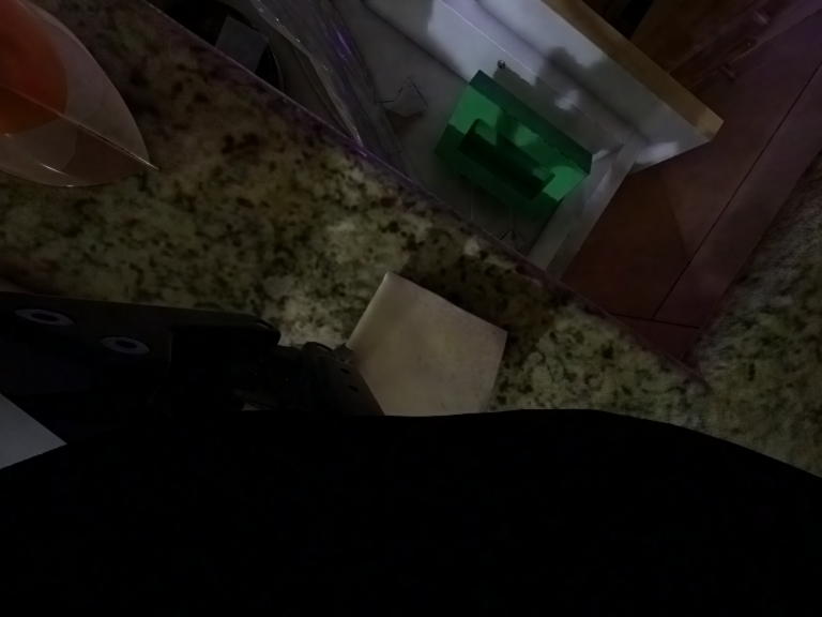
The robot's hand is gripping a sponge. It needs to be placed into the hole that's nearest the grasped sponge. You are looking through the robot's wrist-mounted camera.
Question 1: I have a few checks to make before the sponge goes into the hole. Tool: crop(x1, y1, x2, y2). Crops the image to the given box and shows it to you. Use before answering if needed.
crop(240, 90, 640, 490)
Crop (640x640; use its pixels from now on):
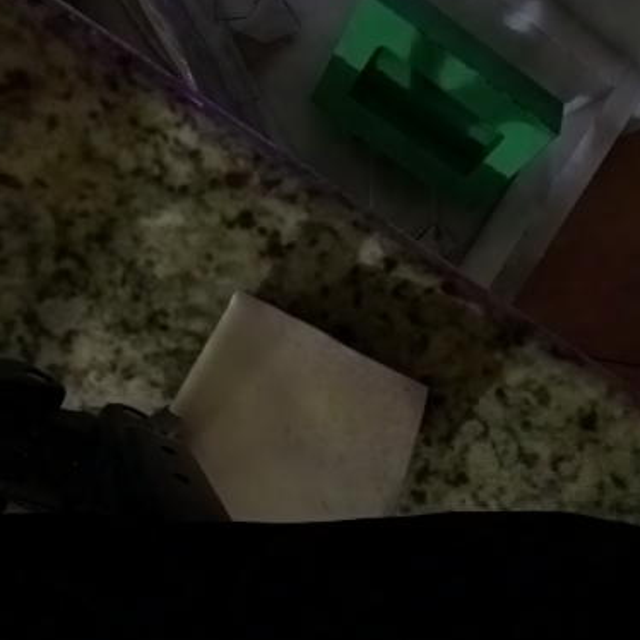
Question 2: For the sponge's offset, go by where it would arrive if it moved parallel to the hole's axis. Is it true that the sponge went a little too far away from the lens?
Yes
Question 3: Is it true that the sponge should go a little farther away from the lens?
No
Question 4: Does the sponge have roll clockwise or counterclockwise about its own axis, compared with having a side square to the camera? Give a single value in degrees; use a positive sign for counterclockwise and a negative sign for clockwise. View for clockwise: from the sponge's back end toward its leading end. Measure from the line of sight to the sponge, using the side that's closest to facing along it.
-7
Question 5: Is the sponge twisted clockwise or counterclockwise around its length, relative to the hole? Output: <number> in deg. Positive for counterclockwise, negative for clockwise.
8
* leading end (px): (323, 351)
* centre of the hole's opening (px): (425, 114)
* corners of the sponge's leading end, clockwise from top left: (238, 286), (431, 384), (398, 409), (226, 323)
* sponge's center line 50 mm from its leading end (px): (267, 486)
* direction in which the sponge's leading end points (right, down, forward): [0.38, -0.76, 0.53]
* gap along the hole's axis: 150.1 mm
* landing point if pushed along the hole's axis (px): (422, 122)
